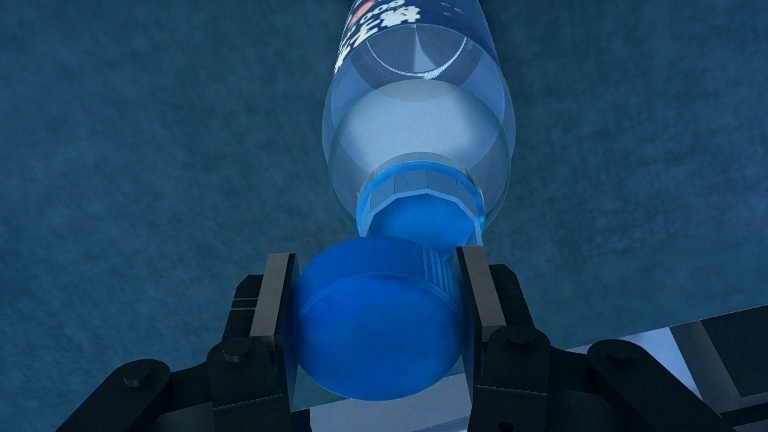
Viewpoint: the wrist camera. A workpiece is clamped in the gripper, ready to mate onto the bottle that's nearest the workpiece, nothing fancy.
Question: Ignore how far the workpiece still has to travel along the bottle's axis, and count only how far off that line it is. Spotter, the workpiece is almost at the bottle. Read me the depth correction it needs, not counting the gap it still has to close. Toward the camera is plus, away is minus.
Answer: -4.1 mm
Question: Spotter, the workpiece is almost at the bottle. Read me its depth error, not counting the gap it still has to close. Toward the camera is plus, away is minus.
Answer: +4.1 mm
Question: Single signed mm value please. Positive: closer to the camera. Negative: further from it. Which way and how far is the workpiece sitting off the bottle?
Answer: 4.1
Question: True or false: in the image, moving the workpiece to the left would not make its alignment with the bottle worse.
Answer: False
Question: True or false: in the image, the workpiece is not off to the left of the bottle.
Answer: False
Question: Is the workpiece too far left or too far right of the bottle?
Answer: left
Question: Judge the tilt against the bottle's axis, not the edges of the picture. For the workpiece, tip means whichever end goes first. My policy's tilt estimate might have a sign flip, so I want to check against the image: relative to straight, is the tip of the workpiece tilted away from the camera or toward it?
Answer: The tip is tilted toward the camera.
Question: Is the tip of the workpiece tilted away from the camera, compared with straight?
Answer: No
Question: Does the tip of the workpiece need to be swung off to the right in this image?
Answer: Yes.
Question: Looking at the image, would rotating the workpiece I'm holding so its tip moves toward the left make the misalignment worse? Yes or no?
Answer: Yes
